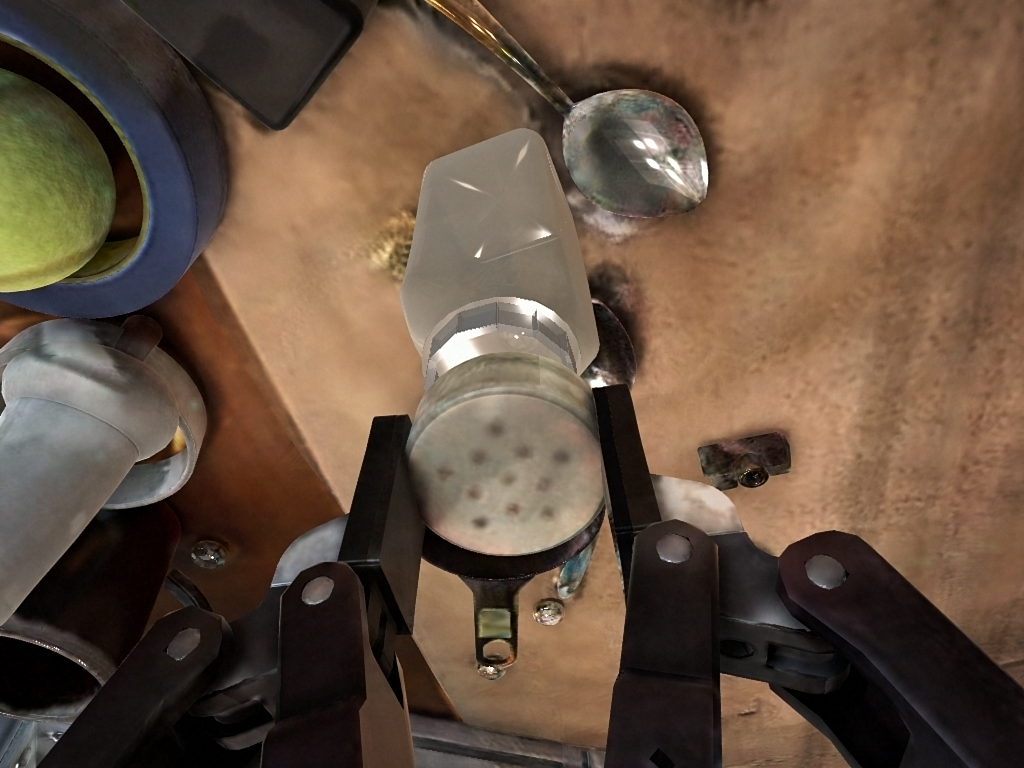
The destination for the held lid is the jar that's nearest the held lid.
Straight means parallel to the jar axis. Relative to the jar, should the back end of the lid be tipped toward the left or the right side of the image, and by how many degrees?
Toward the right side, 2 degrees
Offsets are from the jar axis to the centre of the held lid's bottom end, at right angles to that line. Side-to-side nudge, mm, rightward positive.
-2.0 mm
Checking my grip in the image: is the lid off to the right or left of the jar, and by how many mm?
Right, 2.0 mm
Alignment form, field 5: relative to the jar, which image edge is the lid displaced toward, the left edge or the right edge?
Right edge
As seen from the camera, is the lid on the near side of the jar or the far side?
far
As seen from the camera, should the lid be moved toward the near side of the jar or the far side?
near
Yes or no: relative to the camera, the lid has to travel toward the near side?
Yes
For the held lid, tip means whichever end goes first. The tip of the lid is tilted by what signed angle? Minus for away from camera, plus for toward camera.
-9°
